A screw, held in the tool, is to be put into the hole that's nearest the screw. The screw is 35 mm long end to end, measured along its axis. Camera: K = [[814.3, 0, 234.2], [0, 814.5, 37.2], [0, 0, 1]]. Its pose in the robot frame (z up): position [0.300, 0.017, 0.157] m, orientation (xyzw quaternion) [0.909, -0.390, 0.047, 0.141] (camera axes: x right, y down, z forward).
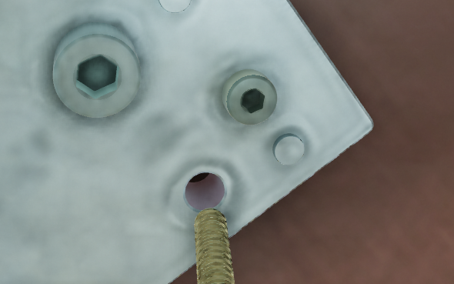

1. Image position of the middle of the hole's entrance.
(205, 192)

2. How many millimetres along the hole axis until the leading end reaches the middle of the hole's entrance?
9.2 mm

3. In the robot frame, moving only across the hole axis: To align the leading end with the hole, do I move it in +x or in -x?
+x

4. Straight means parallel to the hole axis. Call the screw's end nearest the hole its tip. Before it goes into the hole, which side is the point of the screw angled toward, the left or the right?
It's angled toward the right.

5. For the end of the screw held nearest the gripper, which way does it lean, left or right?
left

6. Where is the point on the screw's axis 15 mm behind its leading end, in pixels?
(215, 274)

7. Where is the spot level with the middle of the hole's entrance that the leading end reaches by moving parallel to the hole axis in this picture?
(200, 194)

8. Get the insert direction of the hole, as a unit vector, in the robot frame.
[0.00, 0.00, -1.00]

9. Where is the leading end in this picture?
(210, 219)

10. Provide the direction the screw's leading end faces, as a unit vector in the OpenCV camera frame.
[-0.07, -0.28, 0.96]

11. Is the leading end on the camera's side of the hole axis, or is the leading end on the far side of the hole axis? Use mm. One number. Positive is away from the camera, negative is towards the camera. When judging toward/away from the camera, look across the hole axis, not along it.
+0.1

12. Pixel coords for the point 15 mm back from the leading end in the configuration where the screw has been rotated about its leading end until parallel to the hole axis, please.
(228, 267)

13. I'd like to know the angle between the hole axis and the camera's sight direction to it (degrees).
25°

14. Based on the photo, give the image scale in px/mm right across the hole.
6.2
